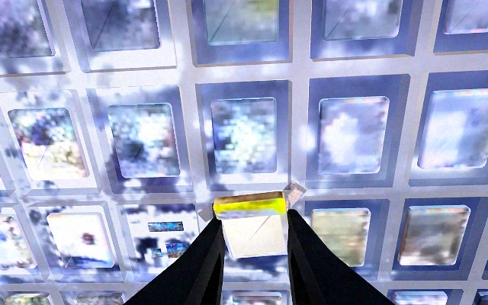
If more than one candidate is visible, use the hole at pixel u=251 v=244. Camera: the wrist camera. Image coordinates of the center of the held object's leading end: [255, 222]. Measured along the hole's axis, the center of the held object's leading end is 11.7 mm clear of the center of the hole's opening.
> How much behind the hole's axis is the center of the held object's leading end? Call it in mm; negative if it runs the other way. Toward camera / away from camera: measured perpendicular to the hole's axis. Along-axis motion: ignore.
-21.1
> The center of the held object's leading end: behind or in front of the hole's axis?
In front
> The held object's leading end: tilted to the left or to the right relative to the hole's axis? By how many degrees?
0°
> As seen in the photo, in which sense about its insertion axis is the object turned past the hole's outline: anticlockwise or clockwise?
anticlockwise
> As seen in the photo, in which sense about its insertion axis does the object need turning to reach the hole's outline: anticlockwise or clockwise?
clockwise
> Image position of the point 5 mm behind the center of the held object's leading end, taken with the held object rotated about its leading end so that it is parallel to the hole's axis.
[255, 229]
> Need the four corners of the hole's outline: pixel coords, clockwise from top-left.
[208, 202], [290, 200], [289, 281], [217, 282]
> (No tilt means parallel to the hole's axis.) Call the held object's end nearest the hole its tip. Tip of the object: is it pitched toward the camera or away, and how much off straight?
Toward, 13°
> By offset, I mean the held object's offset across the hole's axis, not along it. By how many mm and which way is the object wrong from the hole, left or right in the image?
1.6 mm right
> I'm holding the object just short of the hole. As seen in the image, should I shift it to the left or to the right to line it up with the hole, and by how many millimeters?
To the left, 1.6 mm
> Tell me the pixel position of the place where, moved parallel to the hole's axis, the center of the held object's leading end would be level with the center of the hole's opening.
[255, 206]
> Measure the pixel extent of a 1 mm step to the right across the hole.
2.1
